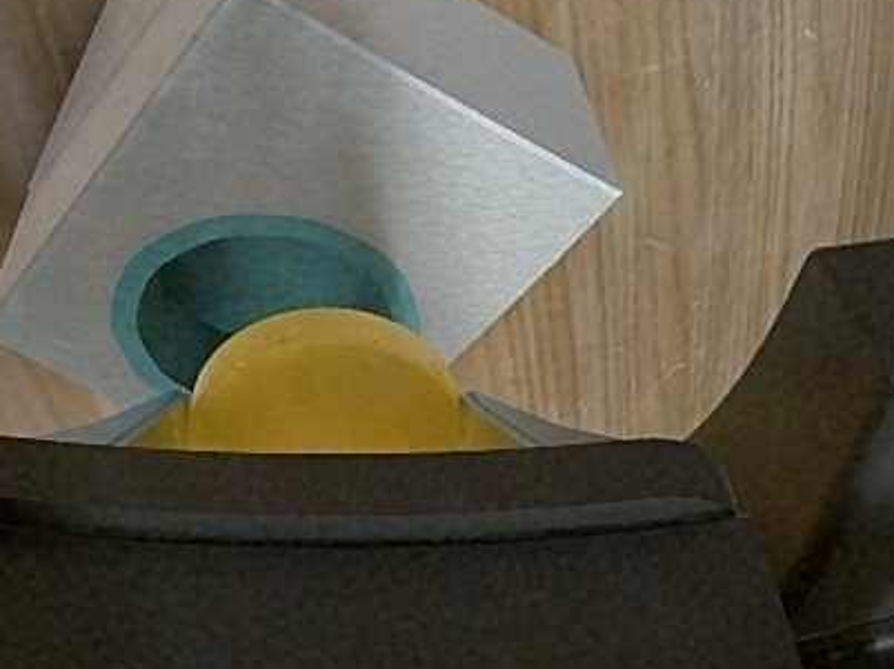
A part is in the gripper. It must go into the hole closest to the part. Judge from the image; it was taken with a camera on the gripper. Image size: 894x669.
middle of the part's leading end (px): (325, 416)
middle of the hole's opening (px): (264, 330)
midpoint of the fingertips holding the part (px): (316, 416)
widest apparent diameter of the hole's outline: 258 px
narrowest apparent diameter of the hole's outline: 175 px
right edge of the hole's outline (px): (393, 333)
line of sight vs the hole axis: 45°
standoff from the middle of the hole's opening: 18.7 mm
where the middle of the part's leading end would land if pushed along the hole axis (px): (325, 332)
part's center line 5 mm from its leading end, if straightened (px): (325, 441)

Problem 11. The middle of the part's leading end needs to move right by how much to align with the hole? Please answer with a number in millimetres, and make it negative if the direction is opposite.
-10.0

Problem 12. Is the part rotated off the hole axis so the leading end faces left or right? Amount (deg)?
0°

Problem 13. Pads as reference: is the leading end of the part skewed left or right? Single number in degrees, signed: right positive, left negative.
0

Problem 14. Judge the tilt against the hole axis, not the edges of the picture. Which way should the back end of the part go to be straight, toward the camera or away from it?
Away from the camera, by 13°.

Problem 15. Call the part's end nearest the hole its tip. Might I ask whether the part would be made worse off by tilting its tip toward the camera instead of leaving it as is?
No
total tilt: 13°
